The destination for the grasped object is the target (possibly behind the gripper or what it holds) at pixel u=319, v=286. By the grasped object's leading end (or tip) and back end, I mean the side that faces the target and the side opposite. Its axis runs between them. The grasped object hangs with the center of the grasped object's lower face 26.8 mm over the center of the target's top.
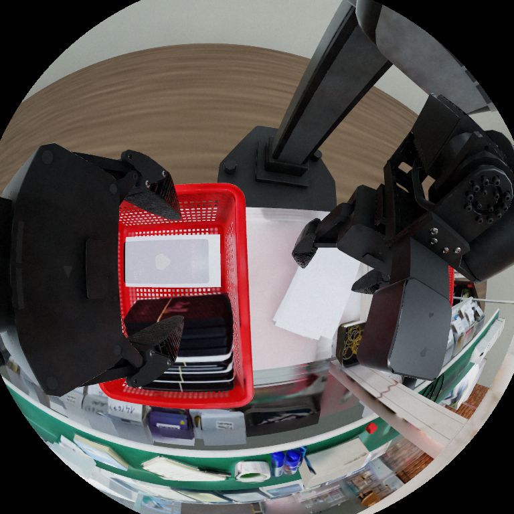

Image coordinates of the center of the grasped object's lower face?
[328, 277]

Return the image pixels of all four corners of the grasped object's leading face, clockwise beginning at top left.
[321, 218], [365, 240], [331, 339], [280, 319]

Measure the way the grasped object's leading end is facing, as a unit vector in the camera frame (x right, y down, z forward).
[0.02, 0.21, 0.98]

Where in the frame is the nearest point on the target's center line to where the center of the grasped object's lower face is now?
[327, 287]

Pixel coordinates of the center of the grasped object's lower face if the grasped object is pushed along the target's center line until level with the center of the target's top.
[320, 276]

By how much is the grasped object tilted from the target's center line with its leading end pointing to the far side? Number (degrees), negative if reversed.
12

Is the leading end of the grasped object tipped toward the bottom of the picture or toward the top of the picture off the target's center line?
down

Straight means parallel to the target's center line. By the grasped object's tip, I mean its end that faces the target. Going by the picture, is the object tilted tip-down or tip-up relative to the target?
tip-down
